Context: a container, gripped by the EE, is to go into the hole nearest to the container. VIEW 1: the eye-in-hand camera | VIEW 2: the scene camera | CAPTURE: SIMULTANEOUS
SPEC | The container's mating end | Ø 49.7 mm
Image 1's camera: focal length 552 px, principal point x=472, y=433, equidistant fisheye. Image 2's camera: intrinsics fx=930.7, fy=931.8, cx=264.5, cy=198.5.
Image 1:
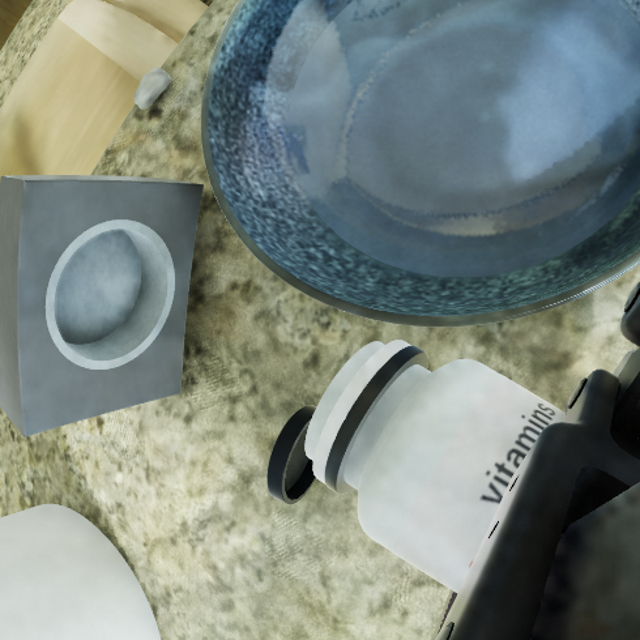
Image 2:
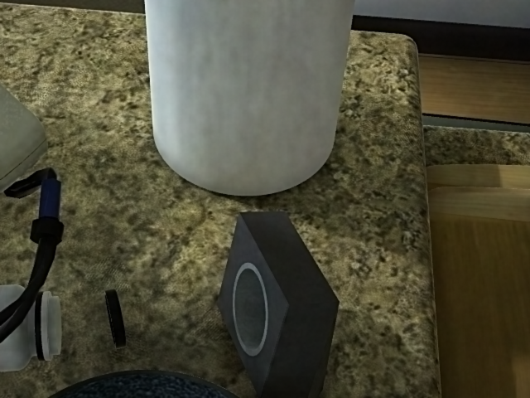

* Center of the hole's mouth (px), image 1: x=113, y=296
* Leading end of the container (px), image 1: x=346, y=401
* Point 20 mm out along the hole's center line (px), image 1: x=137, y=308
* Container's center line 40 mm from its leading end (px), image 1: x=483, y=486
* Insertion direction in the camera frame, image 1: [-0.86, -0.39, 0.33]
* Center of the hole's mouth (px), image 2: x=249, y=309
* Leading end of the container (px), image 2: x=58, y=325
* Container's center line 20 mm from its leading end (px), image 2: x=24, y=327
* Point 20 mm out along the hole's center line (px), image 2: x=220, y=310
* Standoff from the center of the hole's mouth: 122.0 mm
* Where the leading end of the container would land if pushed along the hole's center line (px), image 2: x=250, y=312
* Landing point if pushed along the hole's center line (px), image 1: x=115, y=289
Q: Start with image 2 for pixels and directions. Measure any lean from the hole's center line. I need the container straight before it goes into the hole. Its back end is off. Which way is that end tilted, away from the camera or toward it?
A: Away from the camera.
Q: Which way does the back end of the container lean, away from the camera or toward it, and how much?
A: Away from the camera, 16 degrees.
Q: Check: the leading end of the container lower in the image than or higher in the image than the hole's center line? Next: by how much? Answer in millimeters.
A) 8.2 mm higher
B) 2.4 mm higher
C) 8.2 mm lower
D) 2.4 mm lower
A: D
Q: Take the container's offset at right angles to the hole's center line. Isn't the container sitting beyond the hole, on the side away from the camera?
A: No
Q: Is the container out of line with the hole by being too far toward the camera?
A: Yes
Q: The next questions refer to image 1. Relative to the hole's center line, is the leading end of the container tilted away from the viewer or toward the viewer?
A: Toward
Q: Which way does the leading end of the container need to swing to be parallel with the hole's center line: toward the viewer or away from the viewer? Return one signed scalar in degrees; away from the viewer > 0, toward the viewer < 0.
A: 15
